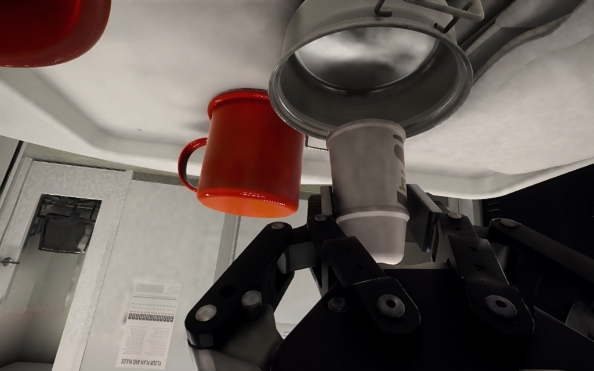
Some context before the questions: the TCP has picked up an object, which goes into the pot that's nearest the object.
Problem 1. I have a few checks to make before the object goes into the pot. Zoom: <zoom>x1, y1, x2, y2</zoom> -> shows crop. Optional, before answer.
<zoom>180, 0, 530, 350</zoom>
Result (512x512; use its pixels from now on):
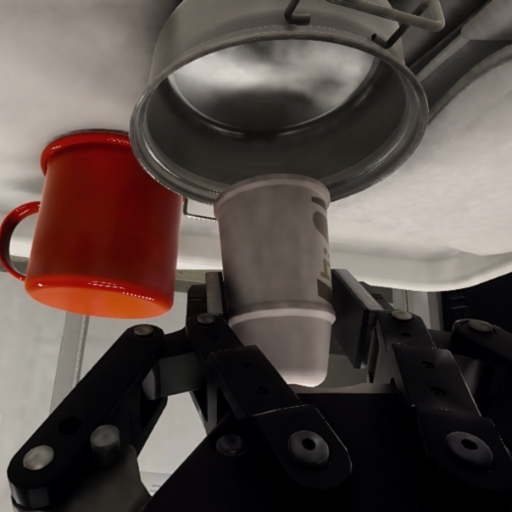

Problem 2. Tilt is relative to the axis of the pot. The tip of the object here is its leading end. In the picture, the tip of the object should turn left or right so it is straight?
right

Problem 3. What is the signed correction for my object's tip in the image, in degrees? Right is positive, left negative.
5.1°

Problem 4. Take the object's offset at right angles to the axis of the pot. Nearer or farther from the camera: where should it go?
nearer

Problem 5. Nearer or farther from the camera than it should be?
farther

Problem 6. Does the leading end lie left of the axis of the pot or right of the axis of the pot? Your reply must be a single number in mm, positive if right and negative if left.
+1.6

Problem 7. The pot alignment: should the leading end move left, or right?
left
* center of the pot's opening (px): [266, 150]
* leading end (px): [269, 204]
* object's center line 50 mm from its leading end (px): [279, 324]
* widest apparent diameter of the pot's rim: 289 px
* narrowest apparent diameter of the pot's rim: 167 px
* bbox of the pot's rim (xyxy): [133, 41, 421, 209]
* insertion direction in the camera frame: [0.09, -0.95, 0.30]
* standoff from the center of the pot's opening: 8.4 mm
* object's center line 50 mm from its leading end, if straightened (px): [267, 325]
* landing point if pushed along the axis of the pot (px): [270, 185]
